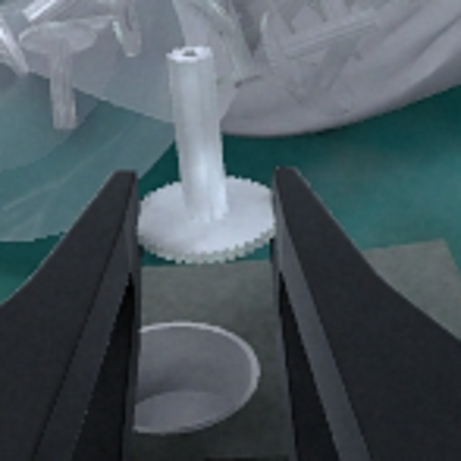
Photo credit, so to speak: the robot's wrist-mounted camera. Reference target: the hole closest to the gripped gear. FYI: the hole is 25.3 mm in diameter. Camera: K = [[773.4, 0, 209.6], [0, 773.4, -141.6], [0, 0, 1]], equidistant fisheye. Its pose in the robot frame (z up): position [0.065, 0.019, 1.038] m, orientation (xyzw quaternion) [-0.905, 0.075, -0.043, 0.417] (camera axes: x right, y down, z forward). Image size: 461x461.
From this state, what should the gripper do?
Move the gripped gear 8 mm to the left. Then push it straight in.

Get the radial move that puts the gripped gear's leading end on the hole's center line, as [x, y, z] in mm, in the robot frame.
[-8.2, 0.7, -0.5]

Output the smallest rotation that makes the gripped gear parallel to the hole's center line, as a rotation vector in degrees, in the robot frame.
[-1, 0, 0]

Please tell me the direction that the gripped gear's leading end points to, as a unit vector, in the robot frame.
[0.00, -0.57, -0.82]

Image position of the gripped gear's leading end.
x=208, y=228

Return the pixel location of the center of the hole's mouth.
x=171, y=373

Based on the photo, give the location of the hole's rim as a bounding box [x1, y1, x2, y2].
[92, 326, 252, 428]

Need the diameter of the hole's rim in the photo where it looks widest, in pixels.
160 px

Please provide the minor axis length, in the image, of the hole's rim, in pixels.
101 px

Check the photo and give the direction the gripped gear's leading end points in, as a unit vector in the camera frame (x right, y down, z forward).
[0.08, 0.99, 0.11]

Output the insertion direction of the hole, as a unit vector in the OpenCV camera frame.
[0.09, 0.99, 0.09]

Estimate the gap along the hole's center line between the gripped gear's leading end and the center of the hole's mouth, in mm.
28 mm

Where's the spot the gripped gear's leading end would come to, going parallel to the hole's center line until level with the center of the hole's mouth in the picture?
x=223, y=369
